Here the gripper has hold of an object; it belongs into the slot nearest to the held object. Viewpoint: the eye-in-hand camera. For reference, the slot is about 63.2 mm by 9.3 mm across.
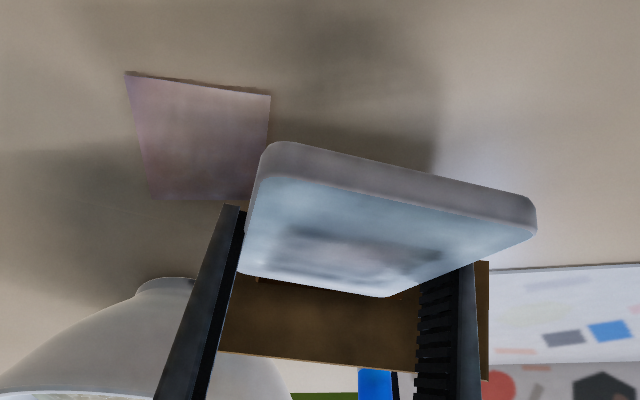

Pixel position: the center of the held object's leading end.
(312, 276)
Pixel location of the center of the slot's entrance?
(330, 280)
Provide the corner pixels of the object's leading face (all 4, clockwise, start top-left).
(243, 253), (381, 278), (379, 298), (238, 273)
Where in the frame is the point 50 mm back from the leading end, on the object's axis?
(350, 242)
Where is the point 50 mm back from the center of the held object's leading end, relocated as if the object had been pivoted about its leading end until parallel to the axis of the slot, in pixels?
(329, 261)
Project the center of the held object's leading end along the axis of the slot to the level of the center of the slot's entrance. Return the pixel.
(310, 278)
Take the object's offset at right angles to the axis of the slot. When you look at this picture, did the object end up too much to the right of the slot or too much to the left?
left
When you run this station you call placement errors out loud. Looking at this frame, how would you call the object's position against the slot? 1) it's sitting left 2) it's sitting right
1
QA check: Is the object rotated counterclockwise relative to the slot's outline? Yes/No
No
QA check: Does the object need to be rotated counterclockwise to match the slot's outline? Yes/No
Yes
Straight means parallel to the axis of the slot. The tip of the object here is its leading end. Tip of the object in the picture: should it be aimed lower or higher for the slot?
higher
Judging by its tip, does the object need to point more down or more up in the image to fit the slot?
up
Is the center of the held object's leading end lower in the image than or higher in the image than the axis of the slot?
higher
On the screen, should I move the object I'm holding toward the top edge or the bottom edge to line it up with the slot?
bottom
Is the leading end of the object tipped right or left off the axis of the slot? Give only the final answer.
left
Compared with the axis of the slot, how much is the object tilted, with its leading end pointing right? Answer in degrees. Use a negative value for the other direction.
-7
